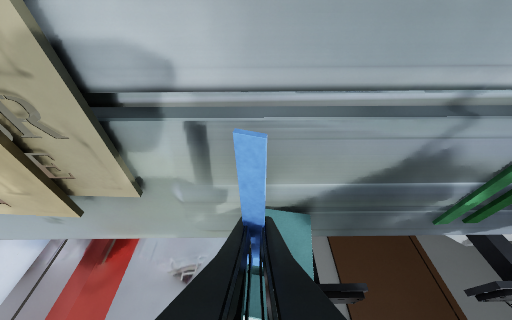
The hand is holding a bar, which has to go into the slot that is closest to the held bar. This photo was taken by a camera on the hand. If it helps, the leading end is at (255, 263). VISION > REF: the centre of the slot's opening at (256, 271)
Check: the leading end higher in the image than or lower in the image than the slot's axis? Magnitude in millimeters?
3 mm higher

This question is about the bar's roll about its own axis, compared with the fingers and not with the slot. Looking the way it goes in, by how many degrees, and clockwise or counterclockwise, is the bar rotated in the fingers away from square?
It's rotated 9° clockwise away from square.

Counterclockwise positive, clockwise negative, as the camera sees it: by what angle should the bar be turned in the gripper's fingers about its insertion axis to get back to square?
9°

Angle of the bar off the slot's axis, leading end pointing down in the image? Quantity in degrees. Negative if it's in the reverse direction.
+7

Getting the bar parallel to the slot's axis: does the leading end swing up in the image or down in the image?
Up
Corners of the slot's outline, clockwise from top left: (248, 266), (265, 269), (264, 276), (247, 273)

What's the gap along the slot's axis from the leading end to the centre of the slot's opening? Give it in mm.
Hard to tell when looking along the axis: probably 0 to 9 mm. A side view would settle it.
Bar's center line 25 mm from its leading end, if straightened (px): (255, 246)
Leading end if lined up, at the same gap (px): (256, 268)
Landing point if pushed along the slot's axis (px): (255, 266)
